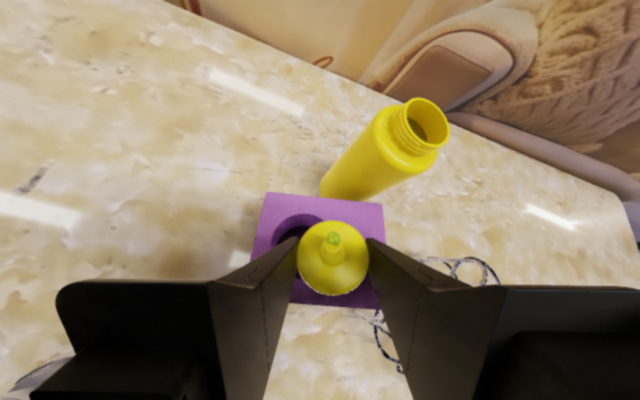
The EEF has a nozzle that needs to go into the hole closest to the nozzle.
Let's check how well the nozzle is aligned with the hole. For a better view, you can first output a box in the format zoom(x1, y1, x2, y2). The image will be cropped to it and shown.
zoom(250, 140, 440, 330)
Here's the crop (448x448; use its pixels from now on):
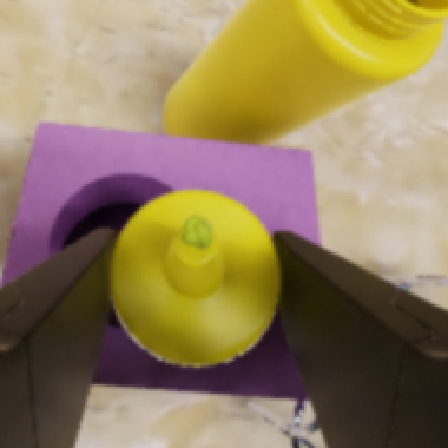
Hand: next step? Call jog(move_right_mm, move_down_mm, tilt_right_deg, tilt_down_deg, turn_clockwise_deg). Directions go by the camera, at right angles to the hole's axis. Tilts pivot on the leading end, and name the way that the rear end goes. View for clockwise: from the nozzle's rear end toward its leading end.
jog(-16.8, -11.6, 8, -1, 0)
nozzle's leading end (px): [194, 280]
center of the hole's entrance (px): [127, 244]
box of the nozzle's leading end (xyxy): [117, 206, 272, 366]
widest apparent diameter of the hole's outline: 156 px
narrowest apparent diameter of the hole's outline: 153 px
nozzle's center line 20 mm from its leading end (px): [194, 263]
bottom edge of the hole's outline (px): [123, 327]
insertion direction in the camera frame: [-0.10, 0.46, 0.88]
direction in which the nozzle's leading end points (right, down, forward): [0.05, 0.45, 0.89]
